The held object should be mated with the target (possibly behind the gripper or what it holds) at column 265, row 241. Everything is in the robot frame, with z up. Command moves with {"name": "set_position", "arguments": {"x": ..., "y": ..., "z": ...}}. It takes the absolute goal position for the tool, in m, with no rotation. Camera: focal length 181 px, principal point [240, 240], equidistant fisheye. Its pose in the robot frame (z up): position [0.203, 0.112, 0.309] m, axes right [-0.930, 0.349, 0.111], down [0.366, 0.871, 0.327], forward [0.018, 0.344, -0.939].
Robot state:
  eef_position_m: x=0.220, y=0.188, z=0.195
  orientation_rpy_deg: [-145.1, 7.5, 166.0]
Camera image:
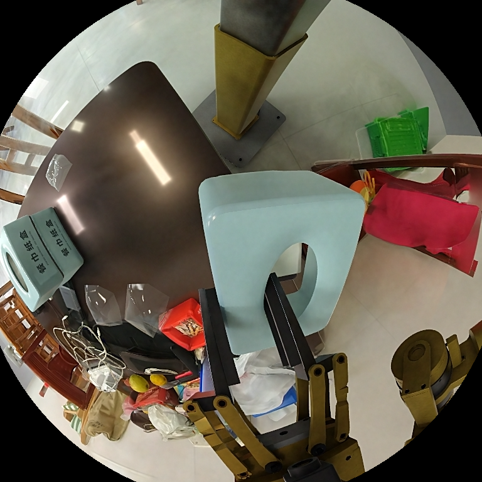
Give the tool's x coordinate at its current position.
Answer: 0.220
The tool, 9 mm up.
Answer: {"name": "set_position", "arguments": {"x": 0.220, "y": 0.188, "z": 0.204}}
